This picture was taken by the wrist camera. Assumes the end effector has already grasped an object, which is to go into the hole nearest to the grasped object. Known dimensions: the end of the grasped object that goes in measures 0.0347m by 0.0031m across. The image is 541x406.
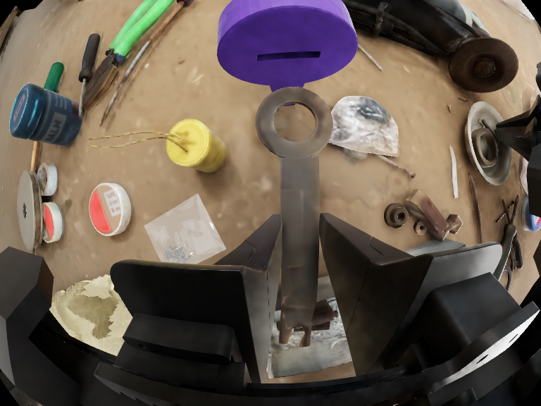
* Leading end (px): (293, 87)
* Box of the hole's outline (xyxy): [256, 51, 320, 61]
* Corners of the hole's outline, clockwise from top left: (256, 54), (320, 51), (319, 57), (257, 61)
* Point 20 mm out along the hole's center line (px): (292, 82)
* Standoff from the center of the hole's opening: 28.0 mm
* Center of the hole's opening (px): (288, 55)
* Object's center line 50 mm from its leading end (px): (296, 181)
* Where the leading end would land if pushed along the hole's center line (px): (287, 47)

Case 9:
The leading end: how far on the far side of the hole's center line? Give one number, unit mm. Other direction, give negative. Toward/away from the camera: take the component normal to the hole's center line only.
-8.7
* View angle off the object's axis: 63°
